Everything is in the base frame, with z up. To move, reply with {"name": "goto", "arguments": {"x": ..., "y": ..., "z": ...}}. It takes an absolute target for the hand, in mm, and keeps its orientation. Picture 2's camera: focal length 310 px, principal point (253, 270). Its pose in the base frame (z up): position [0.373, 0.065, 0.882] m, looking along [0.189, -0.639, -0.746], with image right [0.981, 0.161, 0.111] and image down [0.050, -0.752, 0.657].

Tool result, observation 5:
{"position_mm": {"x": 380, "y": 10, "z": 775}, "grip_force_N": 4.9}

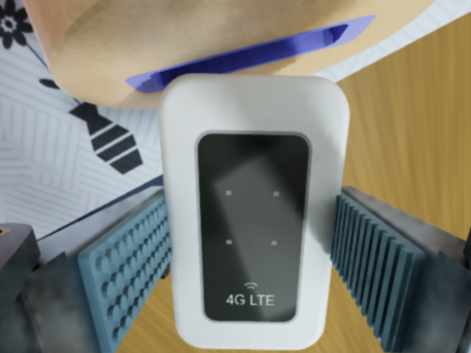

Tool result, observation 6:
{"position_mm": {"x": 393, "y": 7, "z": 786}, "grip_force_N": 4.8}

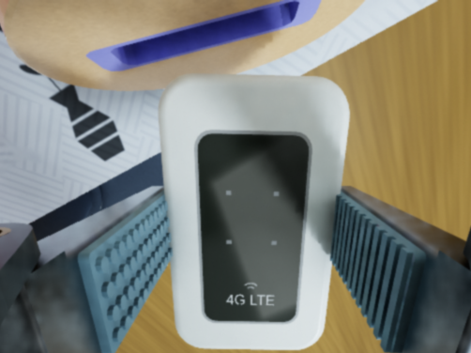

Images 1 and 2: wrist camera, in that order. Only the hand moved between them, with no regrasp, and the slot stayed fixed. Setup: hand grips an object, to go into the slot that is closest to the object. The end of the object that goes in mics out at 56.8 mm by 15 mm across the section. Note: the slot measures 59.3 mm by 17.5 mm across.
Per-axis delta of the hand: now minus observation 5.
{"x": 13, "y": -3, "z": 11}
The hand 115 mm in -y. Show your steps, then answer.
Now at {"x": 393, "y": 7, "z": 786}
Move by {"x": 0, "y": -115, "z": 0}
x: 393 + 0 = 393
y: 7 - 115 = -108
z: 786 + 0 = 786
=> {"name": "goto", "arguments": {"x": 393, "y": -108, "z": 786}}
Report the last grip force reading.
4.8 N
